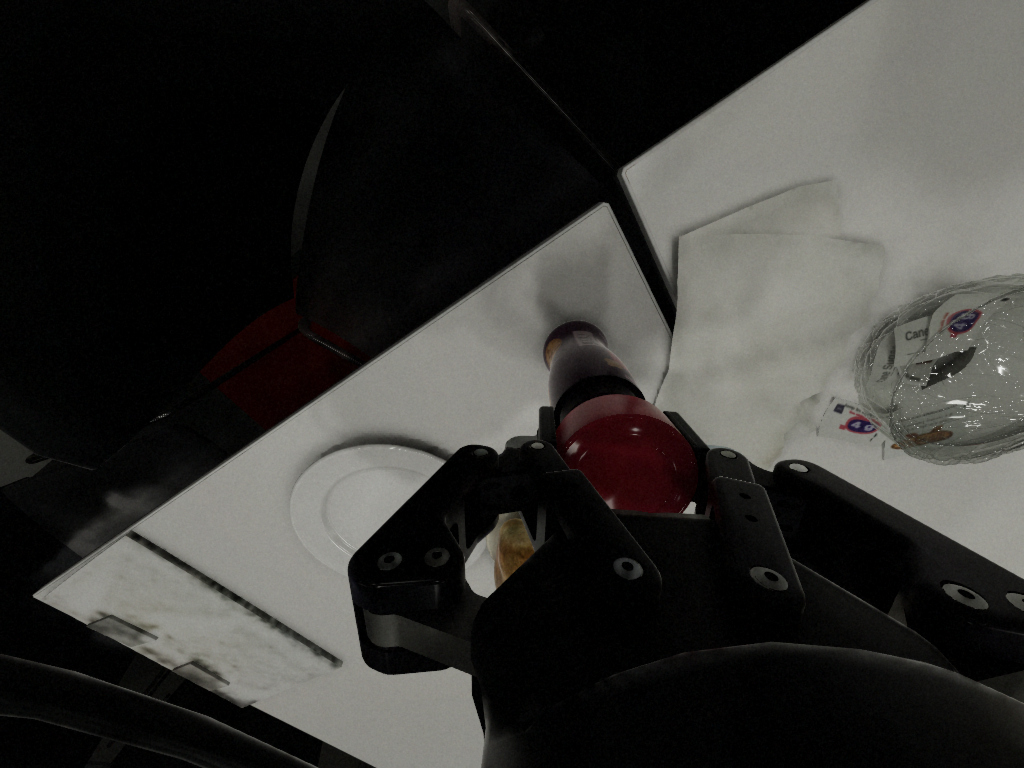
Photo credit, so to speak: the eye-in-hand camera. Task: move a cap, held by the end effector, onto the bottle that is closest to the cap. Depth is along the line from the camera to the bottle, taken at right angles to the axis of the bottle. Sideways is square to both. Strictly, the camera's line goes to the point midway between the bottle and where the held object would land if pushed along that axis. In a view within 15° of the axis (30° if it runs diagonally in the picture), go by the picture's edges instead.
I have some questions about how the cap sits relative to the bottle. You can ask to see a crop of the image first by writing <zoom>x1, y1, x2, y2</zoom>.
<zoom>520, 300, 740, 520</zoom>
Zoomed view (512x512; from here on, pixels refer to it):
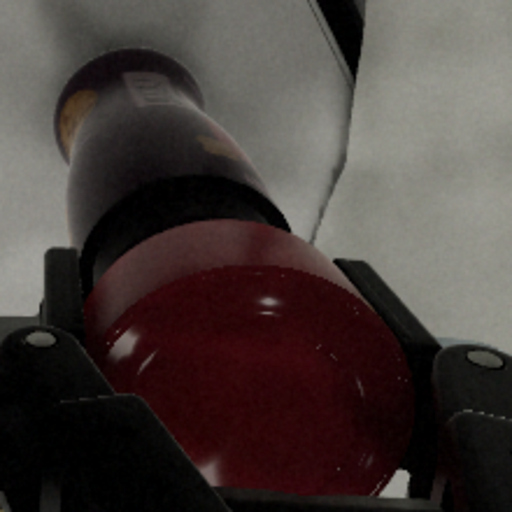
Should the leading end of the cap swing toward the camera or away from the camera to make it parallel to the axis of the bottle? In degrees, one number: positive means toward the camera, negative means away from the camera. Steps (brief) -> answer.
If it were straight, the cap would be seen about 40° from end-on
It's seen about 29° from end-on
Its rear end leans 40 - 29 = 11° toward the camera, so its leading end points away from the camera
Final answer: 11
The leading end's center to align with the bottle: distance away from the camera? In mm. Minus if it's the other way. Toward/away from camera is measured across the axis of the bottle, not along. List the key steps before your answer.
Leading end at [217, 353], bottle at [196, 301]
Gap along the axis ≈ 32.9 mm
Pushed straight on, it lands at [180, 256]
Its miss has a component of 48.0 px toward the camera
Scale that way ≈ 3.96 px/mm
Offset = 48.0 / 3.96 = 12.1 mm
Final answer: 12.1
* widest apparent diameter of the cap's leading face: 293 px
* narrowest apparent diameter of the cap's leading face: 256 px
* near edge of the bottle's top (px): [166, 220]
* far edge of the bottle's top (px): [224, 374]
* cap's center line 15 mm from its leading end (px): [234, 399]
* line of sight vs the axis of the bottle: 36°
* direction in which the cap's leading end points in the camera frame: [0.08, -0.30, 0.95]
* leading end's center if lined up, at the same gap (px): [235, 404]
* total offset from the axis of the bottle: 12.1 mm
